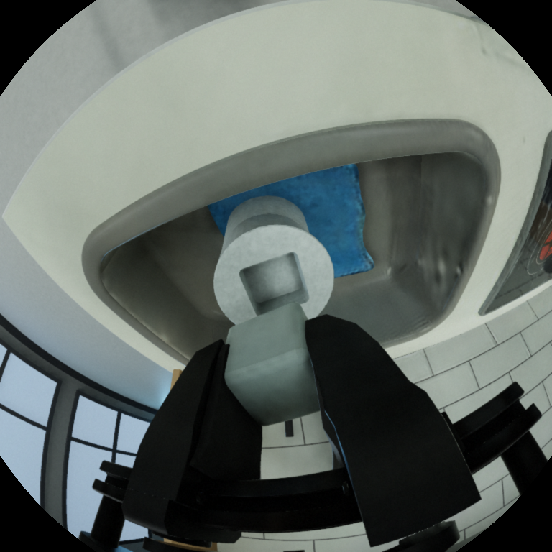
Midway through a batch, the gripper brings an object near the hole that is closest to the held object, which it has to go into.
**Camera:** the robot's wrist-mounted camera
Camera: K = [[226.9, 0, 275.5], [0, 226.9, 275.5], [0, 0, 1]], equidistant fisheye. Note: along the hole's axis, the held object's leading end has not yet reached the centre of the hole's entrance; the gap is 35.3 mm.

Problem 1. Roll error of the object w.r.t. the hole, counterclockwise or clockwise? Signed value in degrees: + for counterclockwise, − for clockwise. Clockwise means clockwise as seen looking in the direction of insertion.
9
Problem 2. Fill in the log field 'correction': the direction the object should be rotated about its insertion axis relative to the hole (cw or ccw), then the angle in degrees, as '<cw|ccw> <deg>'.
cw 9
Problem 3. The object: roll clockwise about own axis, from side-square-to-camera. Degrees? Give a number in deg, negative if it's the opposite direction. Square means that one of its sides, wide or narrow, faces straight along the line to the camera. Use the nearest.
-25
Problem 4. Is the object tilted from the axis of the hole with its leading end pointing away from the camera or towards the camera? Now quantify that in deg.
away, 2°
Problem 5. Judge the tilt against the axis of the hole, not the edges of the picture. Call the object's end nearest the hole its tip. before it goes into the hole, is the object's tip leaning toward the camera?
no
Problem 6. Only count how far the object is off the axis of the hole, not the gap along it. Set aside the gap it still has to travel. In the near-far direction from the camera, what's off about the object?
It's too far from the camera.
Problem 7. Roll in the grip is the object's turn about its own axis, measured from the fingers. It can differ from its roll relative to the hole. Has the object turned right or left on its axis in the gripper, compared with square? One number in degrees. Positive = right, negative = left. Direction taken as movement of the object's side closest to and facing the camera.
-8
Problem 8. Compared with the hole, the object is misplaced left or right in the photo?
Left
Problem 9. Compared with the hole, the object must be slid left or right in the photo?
Right
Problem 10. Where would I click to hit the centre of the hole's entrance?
[275, 286]
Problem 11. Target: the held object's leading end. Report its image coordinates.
[278, 339]
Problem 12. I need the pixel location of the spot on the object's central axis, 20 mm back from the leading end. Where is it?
[279, 386]
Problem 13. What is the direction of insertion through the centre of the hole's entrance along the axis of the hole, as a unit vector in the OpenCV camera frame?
[-0.13, -0.40, 0.91]
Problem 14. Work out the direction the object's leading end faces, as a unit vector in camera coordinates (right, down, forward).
[-0.01, -0.39, 0.92]
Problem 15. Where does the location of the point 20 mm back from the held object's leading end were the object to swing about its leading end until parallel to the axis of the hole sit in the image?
[288, 386]
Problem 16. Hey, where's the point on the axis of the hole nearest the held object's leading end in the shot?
[289, 333]
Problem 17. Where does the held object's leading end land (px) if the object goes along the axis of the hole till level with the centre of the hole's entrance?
[267, 291]
